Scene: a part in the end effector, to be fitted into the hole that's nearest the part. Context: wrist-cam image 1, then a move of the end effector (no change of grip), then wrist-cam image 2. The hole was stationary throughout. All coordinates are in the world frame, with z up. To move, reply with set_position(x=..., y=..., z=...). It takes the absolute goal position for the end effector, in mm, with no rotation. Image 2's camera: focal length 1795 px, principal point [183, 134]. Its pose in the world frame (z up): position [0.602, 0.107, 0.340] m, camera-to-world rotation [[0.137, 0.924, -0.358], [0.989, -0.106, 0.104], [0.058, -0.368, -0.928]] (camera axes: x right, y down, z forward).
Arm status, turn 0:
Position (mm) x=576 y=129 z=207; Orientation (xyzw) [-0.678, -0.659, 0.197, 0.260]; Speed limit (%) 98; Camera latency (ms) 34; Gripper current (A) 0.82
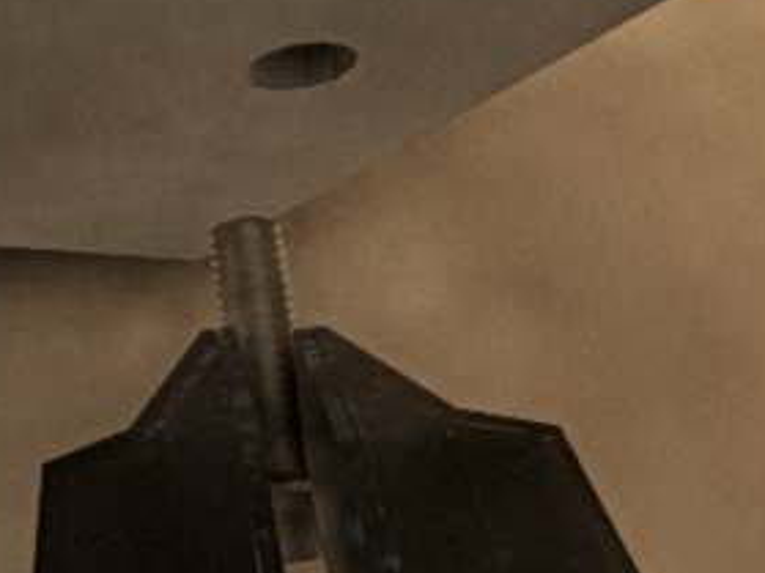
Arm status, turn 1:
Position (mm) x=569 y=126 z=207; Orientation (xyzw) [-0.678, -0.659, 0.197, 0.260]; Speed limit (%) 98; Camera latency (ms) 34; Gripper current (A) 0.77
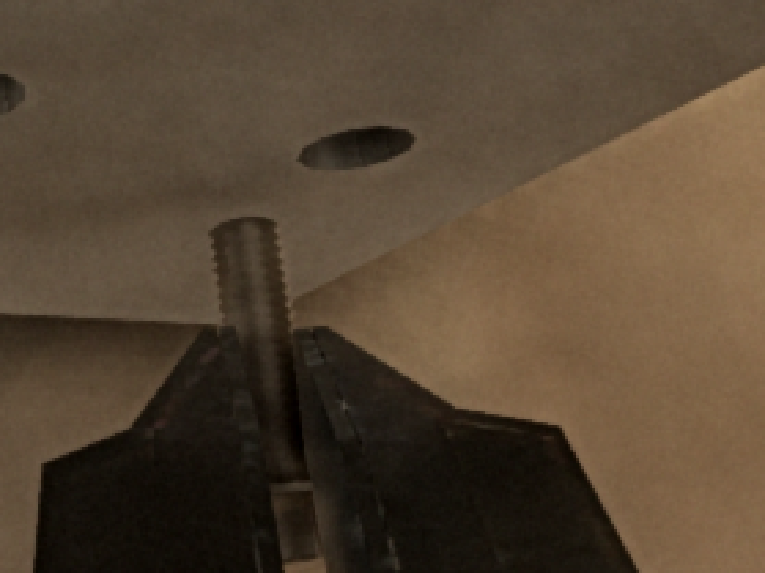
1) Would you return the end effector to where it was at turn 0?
set_position(x=576, y=129, z=207)

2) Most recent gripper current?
0.77 A
